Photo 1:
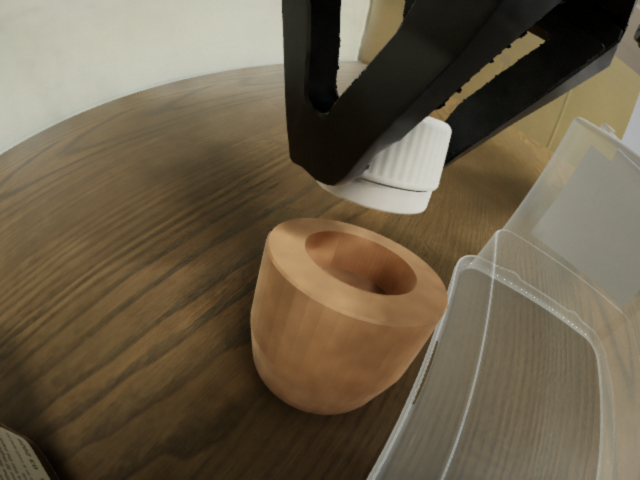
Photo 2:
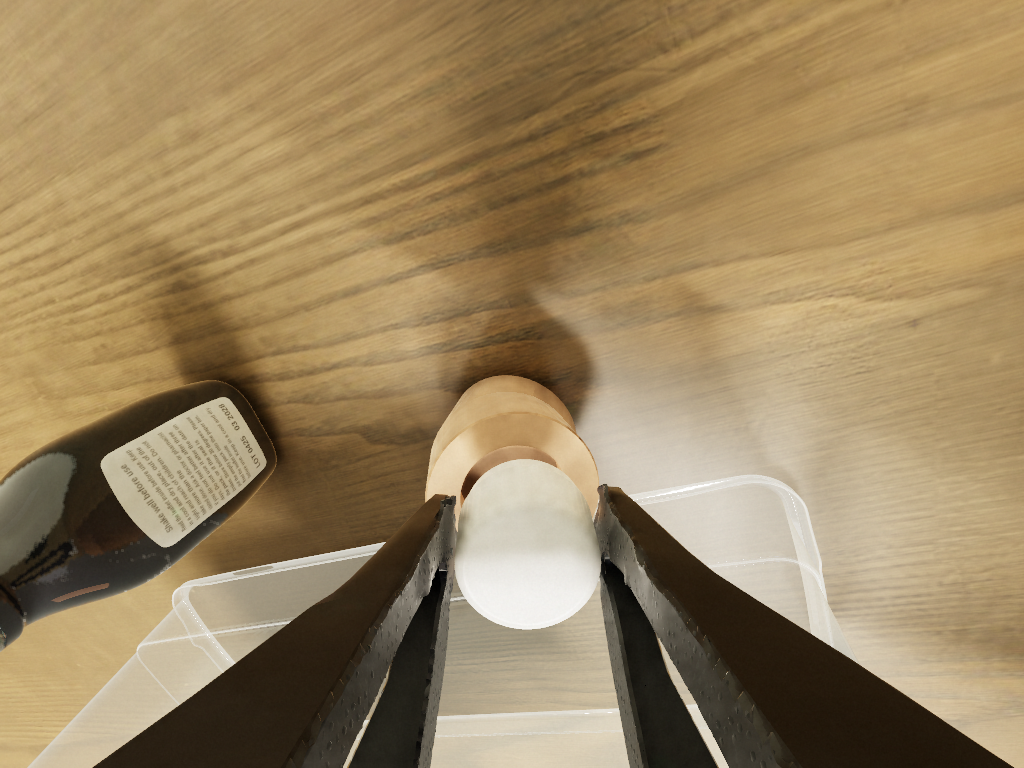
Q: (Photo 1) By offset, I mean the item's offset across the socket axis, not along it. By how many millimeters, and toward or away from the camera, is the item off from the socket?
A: 2.2 mm away from the camera.

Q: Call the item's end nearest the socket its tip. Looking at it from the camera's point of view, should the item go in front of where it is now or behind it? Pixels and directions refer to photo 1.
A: front

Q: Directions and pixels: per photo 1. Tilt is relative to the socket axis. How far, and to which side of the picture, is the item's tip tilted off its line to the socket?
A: 4° to the right

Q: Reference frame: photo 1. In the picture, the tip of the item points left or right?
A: right

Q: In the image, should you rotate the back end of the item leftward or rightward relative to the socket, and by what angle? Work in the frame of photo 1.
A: Rightward, 4°

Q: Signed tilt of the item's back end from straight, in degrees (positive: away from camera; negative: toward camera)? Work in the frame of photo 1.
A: -7°

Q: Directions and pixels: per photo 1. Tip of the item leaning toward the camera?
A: No

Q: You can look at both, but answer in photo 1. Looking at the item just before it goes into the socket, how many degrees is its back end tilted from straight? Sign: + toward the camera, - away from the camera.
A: +7°

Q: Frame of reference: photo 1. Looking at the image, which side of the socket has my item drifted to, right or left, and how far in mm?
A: Left, 4.2 mm

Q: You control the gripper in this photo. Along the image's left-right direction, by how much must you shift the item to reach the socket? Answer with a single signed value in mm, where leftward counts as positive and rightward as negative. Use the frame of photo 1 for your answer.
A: -4.2 mm

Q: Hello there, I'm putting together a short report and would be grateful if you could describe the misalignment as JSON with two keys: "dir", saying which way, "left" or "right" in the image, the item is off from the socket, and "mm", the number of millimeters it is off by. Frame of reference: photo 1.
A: {"dir": "left", "mm": 4.2}
